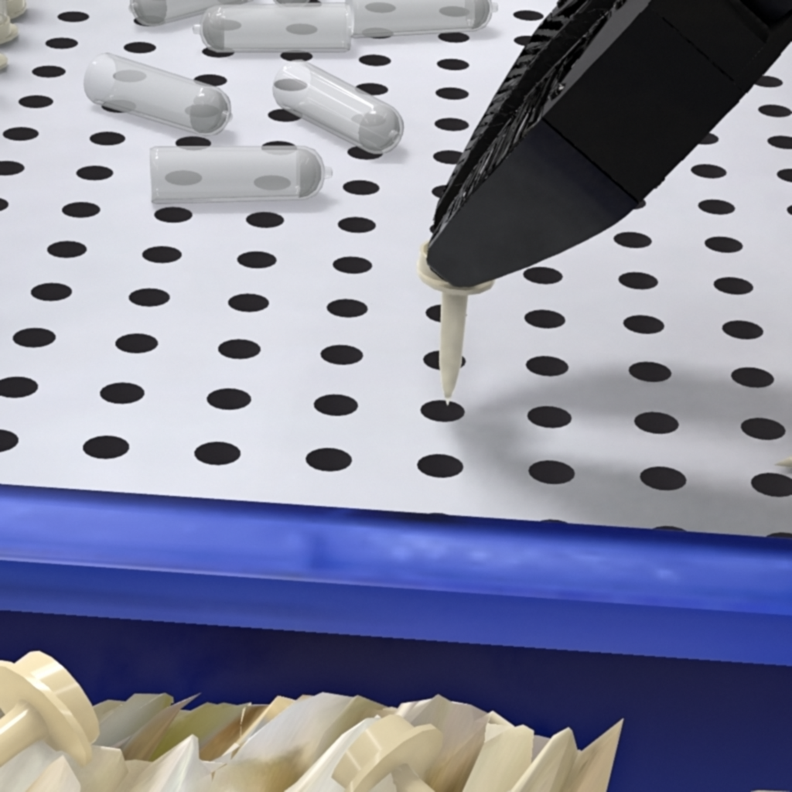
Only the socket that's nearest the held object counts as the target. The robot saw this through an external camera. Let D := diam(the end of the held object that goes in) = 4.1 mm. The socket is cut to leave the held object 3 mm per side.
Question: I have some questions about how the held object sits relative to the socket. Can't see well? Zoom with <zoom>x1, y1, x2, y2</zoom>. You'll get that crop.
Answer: <zoom>370, 270, 540, 440</zoom>
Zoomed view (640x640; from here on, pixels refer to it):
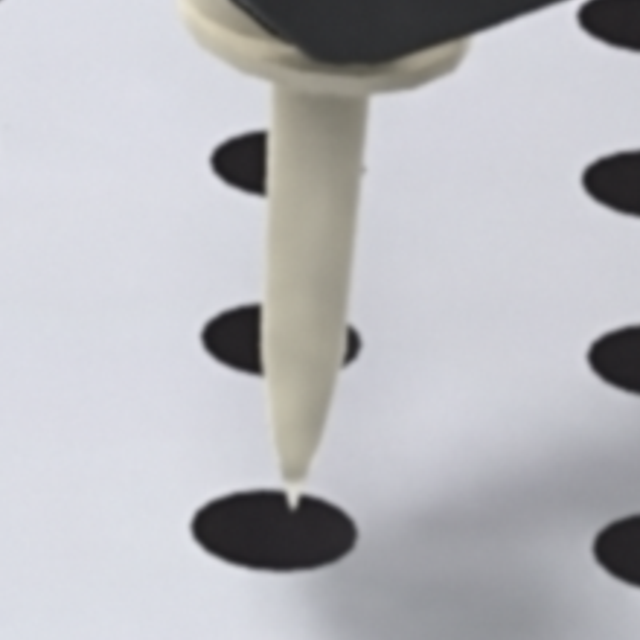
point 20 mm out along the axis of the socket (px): [292, 238]
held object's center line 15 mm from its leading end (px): [307, 285]
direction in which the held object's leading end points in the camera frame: [-0.05, 0.90, 0.44]
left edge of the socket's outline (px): [189, 525]
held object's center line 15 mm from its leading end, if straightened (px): [306, 292]
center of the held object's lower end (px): [292, 511]
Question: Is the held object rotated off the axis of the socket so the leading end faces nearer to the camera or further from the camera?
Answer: nearer
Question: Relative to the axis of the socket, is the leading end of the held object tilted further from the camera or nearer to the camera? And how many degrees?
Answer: 3° nearer
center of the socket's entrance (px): [274, 530]
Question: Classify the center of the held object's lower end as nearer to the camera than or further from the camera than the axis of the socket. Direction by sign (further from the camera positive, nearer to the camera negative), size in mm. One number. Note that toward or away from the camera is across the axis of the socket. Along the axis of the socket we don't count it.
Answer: -3
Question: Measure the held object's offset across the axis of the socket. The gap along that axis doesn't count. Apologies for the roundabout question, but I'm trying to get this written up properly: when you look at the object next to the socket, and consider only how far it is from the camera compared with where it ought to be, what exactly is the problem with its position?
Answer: It's too close to the camera
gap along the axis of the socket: 3 mm
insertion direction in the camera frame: [-0.04, 0.87, 0.49]
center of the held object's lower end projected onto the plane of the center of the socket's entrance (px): [289, 552]
